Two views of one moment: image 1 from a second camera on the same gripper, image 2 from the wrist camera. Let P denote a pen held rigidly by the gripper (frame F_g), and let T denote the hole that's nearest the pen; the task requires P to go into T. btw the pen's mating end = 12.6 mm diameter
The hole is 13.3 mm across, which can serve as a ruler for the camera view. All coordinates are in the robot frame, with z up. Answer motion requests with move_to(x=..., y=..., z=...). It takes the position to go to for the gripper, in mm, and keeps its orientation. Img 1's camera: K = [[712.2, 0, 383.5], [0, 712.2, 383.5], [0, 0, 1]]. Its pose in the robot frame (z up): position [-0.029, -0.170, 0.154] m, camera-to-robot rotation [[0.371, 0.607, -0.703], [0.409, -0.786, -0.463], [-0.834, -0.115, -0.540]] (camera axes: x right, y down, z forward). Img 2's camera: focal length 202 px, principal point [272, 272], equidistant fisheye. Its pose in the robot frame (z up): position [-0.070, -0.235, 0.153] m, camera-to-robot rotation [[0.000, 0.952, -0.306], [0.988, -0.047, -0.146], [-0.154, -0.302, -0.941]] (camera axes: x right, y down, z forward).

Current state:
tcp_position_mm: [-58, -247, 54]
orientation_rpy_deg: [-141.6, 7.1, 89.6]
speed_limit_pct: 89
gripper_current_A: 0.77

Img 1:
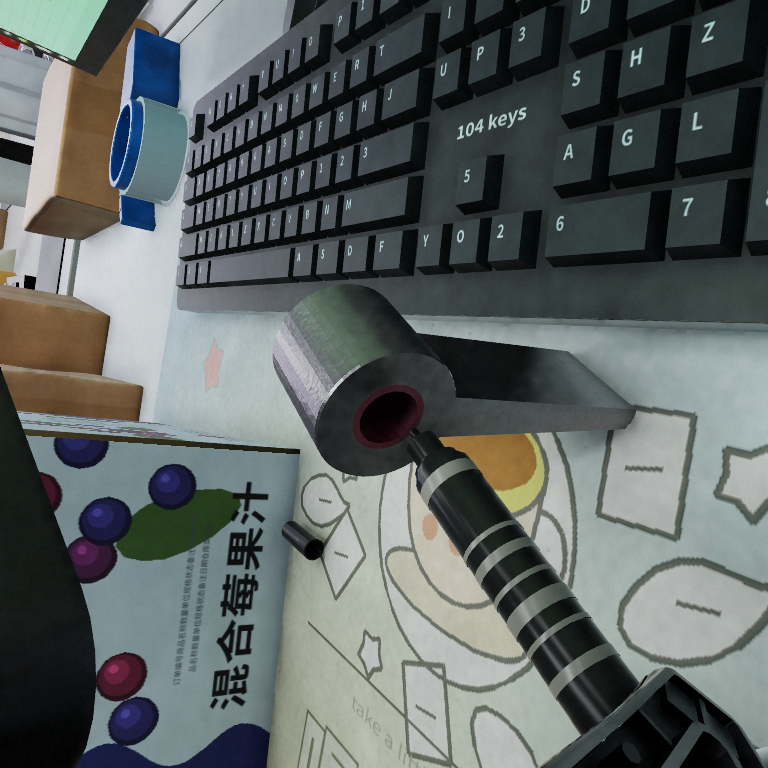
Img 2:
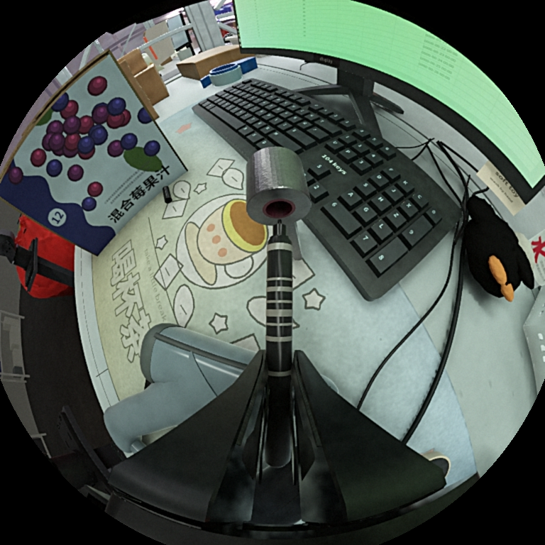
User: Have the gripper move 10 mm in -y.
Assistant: move_to(x=-58, y=-257, z=54)
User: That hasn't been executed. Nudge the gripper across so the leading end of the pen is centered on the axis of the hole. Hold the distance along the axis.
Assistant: move_to(x=-58, y=-246, z=59)
